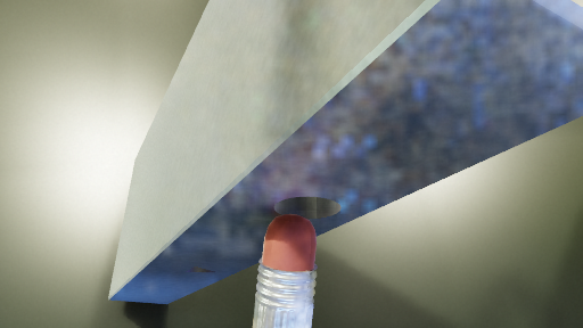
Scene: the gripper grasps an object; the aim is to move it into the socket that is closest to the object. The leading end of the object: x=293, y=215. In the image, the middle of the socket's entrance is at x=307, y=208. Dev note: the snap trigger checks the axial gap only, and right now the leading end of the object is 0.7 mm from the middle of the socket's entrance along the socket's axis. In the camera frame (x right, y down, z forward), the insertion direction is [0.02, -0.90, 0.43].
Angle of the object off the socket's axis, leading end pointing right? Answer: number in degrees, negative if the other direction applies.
6
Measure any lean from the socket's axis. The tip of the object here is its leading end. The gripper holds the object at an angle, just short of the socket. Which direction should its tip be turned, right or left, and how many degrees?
Left, 6 degrees
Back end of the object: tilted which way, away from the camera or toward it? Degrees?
Away from the camera, 27°
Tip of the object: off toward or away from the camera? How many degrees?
Toward, 27°
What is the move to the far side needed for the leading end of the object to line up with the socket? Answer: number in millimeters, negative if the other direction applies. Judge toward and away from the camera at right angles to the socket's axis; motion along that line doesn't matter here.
-0.5
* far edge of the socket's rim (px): x=306, y=219
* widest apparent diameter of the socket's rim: 67 px
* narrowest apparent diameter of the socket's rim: 22 px
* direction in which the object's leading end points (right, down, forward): [0.10, -0.99, -0.03]
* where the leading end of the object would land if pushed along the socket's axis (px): x=293, y=209
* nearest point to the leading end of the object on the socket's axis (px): x=307, y=214
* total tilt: 27°
